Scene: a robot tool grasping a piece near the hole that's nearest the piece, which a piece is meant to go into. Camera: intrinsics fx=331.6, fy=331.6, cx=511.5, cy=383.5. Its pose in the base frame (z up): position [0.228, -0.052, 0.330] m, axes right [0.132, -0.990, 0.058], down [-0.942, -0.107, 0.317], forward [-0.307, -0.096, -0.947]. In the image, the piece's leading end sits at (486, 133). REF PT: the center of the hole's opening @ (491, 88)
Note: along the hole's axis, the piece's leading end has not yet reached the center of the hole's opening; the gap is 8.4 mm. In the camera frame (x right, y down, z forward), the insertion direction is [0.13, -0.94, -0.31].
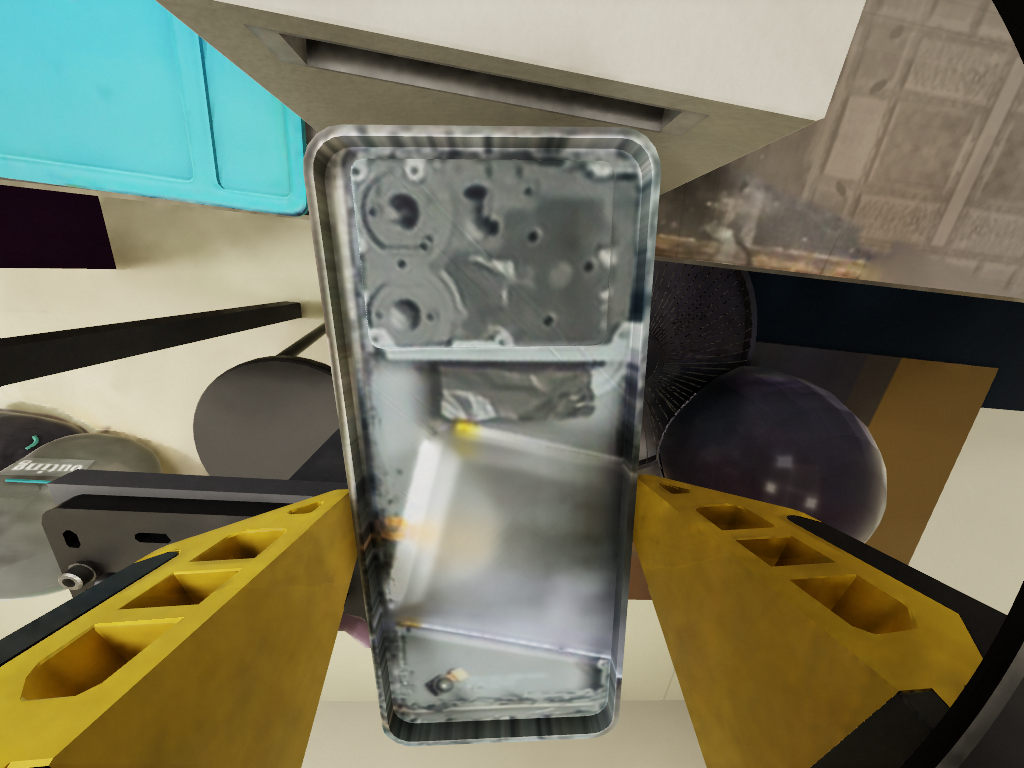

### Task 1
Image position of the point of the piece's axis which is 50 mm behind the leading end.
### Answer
(492, 360)
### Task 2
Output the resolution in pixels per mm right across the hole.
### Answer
4.8
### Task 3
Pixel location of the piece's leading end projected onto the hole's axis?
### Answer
(487, 134)
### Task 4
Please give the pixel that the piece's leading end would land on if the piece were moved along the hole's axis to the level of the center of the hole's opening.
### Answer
(490, 87)
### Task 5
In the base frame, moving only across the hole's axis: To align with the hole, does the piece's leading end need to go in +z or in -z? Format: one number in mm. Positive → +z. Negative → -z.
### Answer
-0.2
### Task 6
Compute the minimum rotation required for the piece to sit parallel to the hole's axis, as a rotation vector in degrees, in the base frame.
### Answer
[0, -6, -8]
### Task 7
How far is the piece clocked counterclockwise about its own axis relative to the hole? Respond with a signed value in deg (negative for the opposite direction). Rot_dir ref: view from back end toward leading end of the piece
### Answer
0
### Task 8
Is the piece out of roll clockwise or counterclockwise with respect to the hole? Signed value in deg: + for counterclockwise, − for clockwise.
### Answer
0
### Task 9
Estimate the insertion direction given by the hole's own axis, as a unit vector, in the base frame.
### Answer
[1.00, 0.00, 0.00]
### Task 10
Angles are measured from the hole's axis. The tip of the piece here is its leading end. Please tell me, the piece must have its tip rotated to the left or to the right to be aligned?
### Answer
To the right.
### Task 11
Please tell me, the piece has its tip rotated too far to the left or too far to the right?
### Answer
Too far to the left.
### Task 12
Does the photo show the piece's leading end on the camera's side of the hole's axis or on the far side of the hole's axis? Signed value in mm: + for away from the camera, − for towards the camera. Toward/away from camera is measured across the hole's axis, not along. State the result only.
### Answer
-0.2
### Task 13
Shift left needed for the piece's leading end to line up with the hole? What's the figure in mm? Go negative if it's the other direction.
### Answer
-0.2
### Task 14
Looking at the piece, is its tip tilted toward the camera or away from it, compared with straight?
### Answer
away
